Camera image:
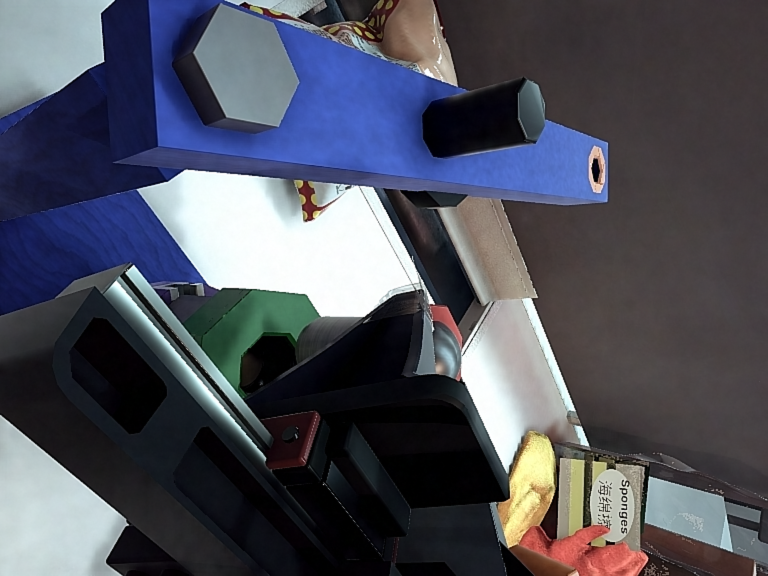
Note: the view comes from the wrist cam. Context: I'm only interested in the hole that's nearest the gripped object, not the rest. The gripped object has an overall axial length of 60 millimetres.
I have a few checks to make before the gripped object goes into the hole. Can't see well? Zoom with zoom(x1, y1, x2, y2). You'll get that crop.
zoom(190, 160, 520, 490)
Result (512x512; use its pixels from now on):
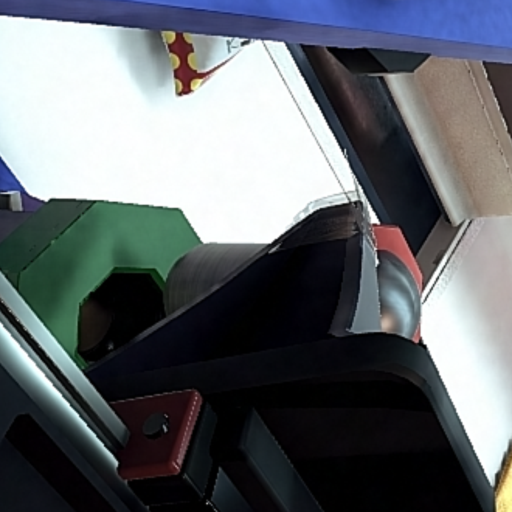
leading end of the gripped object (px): (195, 294)
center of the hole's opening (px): (129, 326)
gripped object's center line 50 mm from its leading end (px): (369, 306)
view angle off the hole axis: 37°
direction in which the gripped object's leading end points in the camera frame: [-0.78, 0.03, 0.63]
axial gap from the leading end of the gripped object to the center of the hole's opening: 18.3 mm
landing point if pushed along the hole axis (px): (149, 285)

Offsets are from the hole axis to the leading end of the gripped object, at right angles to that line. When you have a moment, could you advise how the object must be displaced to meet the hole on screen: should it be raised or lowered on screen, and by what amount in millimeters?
Lowered, 10.9 mm

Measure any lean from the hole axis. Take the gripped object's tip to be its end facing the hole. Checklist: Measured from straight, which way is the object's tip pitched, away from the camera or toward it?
The tip is pitched 2° toward the camera.

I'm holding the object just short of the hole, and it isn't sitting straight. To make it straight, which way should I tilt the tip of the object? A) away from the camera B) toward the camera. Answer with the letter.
A

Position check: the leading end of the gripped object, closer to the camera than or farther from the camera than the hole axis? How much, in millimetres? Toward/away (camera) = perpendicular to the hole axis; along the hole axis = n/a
farther, 3.1 mm

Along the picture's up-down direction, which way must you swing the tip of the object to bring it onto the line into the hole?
Upward

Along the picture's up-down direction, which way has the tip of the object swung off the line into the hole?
Downward
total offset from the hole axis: 11.4 mm
